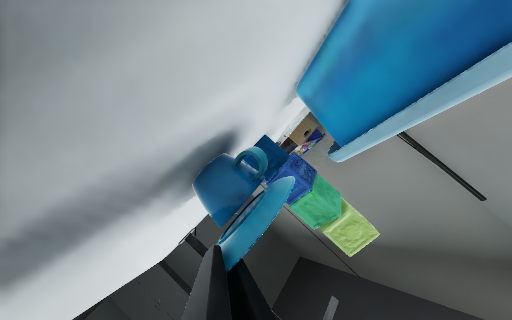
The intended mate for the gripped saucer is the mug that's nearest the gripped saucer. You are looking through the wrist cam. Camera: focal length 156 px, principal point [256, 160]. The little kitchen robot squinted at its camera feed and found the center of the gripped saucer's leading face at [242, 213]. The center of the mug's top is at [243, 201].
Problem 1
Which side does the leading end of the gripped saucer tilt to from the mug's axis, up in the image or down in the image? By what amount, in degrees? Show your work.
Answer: Leading end at [242, 213]
10 mm back along its center line: [251, 222]
If it were straight, that would be at [251, 222]
The difference has a component of 0.3 px down in the image
At about 1.32 px/mm, that's 0.3 / 1.32 = 0.2 mm
Its back end leans asin(0.2 / 10) = 1° that way, so its leading end points up in the image
=> 1 degree up
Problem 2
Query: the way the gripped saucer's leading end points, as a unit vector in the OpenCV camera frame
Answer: [-0.73, -0.68, 0.08]
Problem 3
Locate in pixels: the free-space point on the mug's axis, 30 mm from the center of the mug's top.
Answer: [268, 224]
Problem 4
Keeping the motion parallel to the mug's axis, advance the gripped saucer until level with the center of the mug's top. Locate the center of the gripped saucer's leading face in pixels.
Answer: [237, 209]
